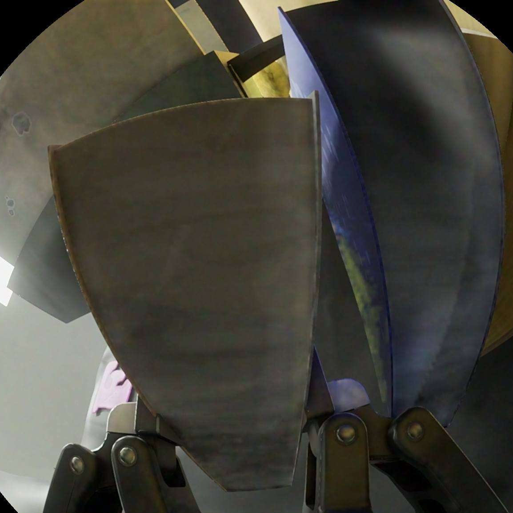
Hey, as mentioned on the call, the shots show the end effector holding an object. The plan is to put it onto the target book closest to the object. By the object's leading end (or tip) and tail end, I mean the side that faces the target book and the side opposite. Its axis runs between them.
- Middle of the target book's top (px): (336, 222)
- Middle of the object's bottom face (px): (262, 267)
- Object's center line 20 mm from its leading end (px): (236, 269)
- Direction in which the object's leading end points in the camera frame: [0.99, -0.10, 0.07]
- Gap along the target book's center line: 62.7 mm
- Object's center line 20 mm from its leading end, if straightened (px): (239, 274)
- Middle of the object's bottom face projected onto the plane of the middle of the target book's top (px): (342, 242)
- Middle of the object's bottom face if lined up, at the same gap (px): (256, 248)
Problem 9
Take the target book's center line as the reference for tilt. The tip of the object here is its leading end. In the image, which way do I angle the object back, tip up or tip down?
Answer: Tip up
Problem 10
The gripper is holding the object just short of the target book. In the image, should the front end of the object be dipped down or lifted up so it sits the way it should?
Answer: up
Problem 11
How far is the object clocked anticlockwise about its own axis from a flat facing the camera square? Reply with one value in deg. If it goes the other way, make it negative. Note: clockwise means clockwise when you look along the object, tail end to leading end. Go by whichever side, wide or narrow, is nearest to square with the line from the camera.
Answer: -24
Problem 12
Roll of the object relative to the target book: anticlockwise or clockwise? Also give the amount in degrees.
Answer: Anticlockwise, 1°
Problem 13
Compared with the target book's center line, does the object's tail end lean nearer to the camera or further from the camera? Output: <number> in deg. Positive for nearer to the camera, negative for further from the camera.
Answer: 21
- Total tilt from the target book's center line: 25°
